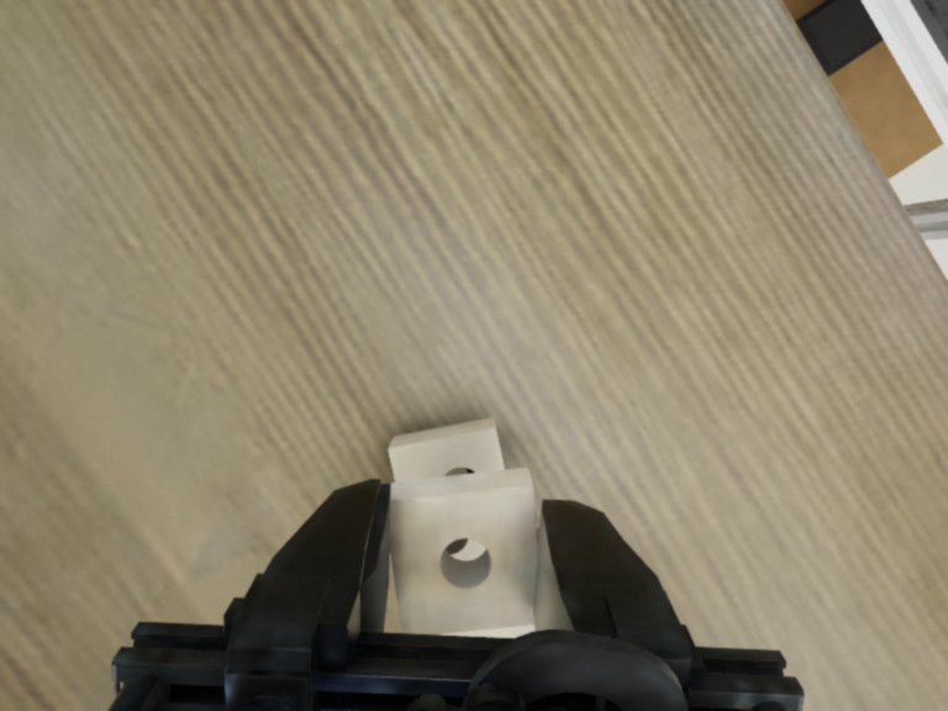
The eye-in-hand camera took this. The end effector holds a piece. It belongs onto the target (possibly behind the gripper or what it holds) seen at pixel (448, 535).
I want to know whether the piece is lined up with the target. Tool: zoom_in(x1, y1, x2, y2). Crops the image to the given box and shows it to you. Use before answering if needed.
zoom_in(280, 450, 500, 670)
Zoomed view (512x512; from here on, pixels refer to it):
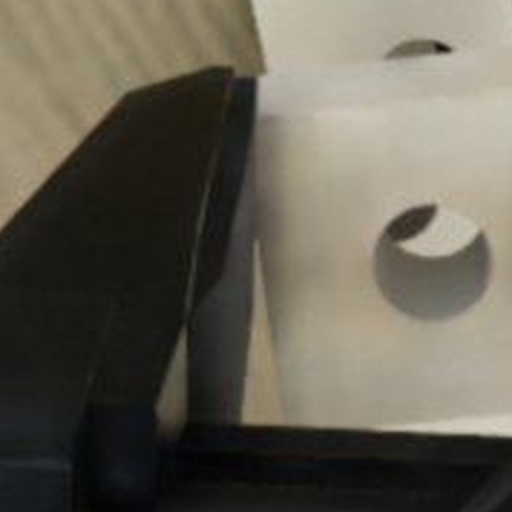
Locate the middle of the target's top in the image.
x=391, y=198
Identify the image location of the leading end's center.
x=434, y=204
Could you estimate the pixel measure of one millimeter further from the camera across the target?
10.1
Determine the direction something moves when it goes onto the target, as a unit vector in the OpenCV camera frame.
[-0.01, -0.11, 0.99]
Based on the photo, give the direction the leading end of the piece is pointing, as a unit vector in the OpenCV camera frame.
[-0.01, -0.10, 0.99]
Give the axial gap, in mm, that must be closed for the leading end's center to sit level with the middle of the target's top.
1.3 mm
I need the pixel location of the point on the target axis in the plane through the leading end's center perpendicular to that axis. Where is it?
x=390, y=203
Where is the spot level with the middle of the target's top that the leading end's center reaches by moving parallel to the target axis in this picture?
x=434, y=199
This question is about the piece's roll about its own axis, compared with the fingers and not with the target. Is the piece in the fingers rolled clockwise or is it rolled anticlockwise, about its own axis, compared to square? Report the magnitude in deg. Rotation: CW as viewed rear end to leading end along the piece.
anticlockwise, 9°
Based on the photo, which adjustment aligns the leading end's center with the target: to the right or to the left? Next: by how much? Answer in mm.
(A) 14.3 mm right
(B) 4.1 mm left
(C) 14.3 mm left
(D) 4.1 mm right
B
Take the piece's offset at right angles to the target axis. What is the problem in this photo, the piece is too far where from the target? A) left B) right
B
